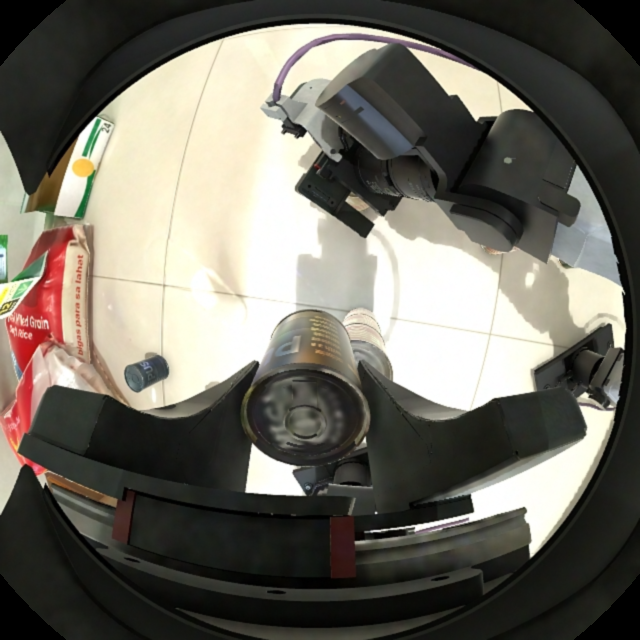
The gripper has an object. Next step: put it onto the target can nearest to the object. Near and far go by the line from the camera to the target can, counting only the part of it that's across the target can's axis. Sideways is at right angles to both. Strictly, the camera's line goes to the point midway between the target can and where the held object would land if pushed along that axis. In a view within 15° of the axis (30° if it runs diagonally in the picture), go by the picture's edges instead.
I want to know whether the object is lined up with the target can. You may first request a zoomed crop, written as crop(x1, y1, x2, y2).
crop(210, 220, 490, 500)
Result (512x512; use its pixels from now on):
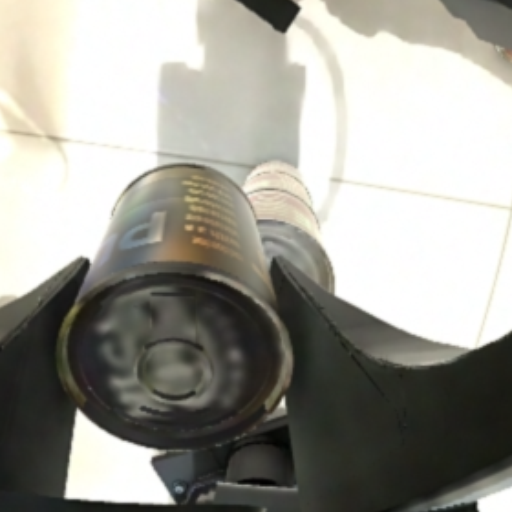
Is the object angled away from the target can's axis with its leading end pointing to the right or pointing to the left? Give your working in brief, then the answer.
Leading end at (183, 234)
50 mm back along its center line: (179, 307)
If it were straight, that would be at (147, 276)
The difference has a component of 39.5 px to the right
At about 3.7 px/mm, that's 39.5 / 3.7 = 10.7 mm
Its rear end leans asin(10.7 / 50) = 12° that way, so its leading end points to the left
Answer: left
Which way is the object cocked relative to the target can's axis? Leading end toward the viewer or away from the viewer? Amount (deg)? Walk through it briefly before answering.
Leading end at (183, 234)
50 mm back along its center line: (179, 307)
If it were straight, that would be at (147, 276)
The difference has a component of 18.1 px away from the viewer
At about 3.38 px/mm, that's 18.1 / 3.38 = 5.4 mm
Its rear end leans asin(5.4 / 50) = 6° that way, so its leading end points toward the viewer
Answer: toward, 6 degrees
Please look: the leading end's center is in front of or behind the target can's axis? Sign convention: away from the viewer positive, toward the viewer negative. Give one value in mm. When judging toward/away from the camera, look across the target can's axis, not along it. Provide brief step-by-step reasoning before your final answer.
Leading end at (183, 234), target can at (264, 288)
Gap along the axis ≈ 8.3 mm
Pushed straight on, it lands at (187, 229)
Its miss has a component of 26.6 px toward the viewer
Scale that way ≈ 2.53 px/mm
Offset = 26.6 / 2.53 = 10.5 mm
Answer: -10.5
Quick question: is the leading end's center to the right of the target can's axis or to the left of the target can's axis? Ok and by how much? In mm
left, 35.3 mm
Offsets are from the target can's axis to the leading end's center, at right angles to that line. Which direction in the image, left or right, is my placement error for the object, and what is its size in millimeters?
Left, 35.3 mm
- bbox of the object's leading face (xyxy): [110, 162, 257, 297]
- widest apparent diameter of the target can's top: 141 px
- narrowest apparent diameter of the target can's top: 131 px
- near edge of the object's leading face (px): (209, 166)
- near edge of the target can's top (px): (292, 223)
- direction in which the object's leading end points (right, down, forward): [-0.01, -0.31, 0.95]
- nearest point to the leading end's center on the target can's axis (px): (263, 295)
